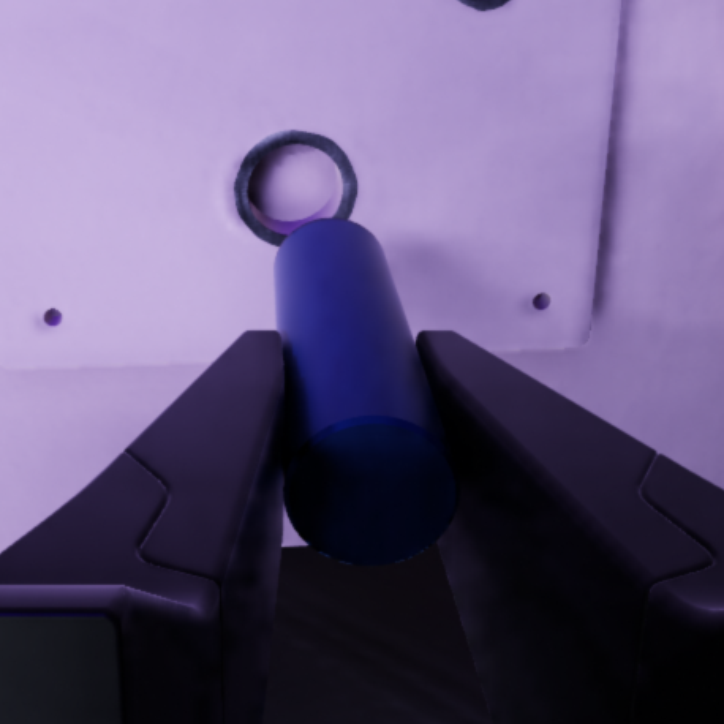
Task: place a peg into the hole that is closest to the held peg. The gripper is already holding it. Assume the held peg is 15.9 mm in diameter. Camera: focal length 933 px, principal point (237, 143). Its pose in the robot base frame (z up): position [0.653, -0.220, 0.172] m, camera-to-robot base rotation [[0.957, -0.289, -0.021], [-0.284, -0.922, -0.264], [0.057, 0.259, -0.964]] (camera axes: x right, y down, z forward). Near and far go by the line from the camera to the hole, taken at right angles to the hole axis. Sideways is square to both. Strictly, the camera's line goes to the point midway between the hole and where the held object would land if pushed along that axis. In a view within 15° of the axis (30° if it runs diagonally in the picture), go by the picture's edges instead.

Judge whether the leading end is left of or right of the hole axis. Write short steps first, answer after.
Leading end at (329, 269), hole at (295, 191)
Gap along the axis ≈ 35.2 mm
Pushed straight in, it lands at (299, 191)
Its miss has a component of 3.5 px right
Scale that way ≈ 5.66 px/mm
Offset = 3.5 / 5.66 = 0.6 mm
=> Right
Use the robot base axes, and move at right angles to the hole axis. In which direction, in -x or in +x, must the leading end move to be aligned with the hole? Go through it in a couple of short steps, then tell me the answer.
Move right ≈ -0.6 mm, along [1.00, 0.08, 0.00]
Move away from the camera ≈ -0.4 mm, along [0.08, -1.00, 0.00]
x: -0.6 × 1.0 + -0.4 × 0.08 = -0.6 mm
=> -x
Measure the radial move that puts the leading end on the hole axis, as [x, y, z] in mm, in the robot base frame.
[-0.6, 0.3, 0.0]
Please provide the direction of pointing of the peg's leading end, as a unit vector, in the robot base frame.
[0.08, 0.00, -1.00]
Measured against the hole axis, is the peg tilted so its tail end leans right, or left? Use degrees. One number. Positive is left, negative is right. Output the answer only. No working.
5
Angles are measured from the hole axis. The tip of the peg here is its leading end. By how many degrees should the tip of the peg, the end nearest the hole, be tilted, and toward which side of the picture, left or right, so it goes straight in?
5° to the left
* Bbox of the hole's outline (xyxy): [247, 144, 343, 236]
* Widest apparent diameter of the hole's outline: 97 px
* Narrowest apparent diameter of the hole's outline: 91 px
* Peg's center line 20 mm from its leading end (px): (342, 337)
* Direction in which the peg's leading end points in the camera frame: [0.02, -0.28, 0.96]
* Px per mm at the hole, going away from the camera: 5.4
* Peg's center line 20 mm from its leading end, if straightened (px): (355, 334)
